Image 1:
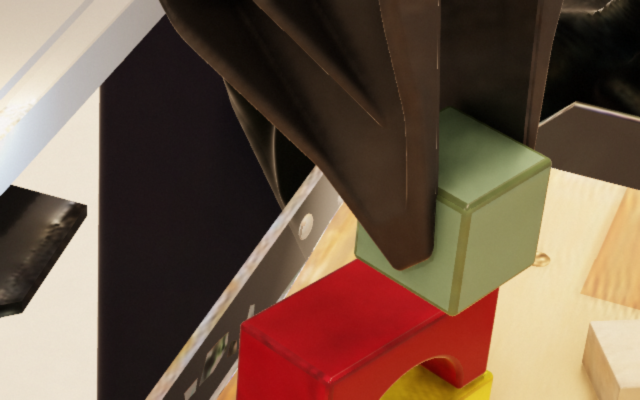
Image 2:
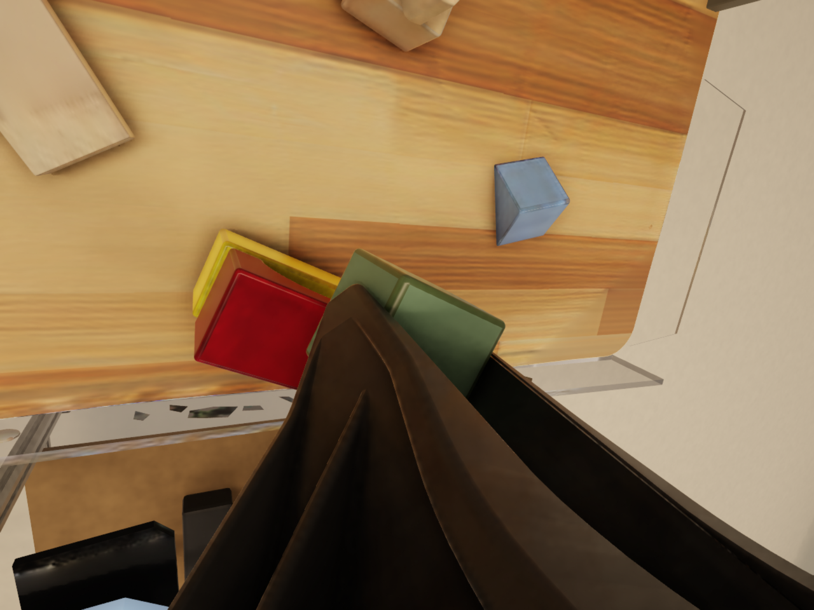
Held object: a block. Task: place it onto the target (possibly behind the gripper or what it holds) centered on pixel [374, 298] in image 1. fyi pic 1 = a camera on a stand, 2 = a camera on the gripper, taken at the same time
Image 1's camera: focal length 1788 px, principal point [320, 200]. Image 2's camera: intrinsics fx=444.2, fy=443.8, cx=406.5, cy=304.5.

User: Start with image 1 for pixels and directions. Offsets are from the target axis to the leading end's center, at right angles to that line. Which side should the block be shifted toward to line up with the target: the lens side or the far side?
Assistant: the far side
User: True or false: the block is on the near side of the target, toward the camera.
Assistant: True
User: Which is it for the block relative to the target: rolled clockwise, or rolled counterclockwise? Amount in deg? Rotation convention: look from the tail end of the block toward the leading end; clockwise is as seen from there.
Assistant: 0°
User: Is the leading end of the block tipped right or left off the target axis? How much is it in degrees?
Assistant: 0°
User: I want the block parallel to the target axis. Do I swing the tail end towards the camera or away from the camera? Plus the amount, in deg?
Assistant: Away, 1°
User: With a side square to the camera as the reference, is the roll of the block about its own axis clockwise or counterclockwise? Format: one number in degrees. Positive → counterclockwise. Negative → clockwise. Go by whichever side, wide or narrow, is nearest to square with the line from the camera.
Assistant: -35
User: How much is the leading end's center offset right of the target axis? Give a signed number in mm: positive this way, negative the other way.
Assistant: +14.7
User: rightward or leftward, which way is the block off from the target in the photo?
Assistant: rightward
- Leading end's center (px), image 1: [443, 262]
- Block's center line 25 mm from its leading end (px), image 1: [457, 168]
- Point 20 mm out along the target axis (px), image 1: [382, 229]
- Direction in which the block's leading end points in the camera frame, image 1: [-0.07, 0.82, 0.57]
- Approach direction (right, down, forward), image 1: [-0.08, 0.83, 0.55]
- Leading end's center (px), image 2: [377, 318]
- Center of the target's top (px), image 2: [314, 349]
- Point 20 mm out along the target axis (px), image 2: [331, 378]
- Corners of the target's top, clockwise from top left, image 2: [237, 267], [413, 339], [374, 413], [192, 362]
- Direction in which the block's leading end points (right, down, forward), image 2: [-0.43, -0.30, 0.85]
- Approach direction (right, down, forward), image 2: [-0.41, -0.30, 0.86]
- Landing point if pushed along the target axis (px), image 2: [351, 293]
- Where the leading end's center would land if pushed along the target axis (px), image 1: [432, 344]
